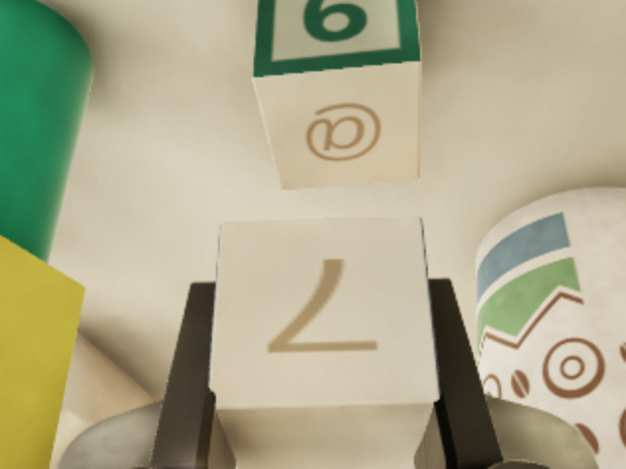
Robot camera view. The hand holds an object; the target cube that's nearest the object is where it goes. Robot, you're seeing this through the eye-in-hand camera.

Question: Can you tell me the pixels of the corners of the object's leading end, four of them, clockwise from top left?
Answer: x=219, y=219, x=422, y=213, x=405, y=316, x=246, y=320
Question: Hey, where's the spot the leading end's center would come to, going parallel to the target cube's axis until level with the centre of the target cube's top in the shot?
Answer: x=323, y=127
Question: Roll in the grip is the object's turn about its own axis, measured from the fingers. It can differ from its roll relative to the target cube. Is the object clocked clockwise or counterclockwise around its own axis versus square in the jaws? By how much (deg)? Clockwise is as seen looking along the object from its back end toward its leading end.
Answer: 1° counterclockwise
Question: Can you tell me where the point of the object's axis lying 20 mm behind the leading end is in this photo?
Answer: x=325, y=382
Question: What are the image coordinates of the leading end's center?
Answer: x=323, y=273
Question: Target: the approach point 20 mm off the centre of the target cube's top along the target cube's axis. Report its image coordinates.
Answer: x=344, y=214
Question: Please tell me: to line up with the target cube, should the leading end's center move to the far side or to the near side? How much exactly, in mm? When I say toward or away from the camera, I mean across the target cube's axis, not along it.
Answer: 1.8 mm to the far side
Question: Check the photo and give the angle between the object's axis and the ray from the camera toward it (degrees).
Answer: 56
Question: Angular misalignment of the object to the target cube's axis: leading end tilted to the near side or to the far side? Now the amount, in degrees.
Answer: 0°
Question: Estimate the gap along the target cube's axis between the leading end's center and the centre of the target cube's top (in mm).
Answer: 34.0
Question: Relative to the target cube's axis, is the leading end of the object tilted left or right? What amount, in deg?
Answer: 1° left
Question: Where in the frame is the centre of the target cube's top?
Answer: x=343, y=133
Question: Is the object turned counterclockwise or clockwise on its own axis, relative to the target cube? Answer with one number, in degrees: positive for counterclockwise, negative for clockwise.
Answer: -5
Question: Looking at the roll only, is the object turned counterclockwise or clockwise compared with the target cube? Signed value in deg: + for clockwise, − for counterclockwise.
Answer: 5
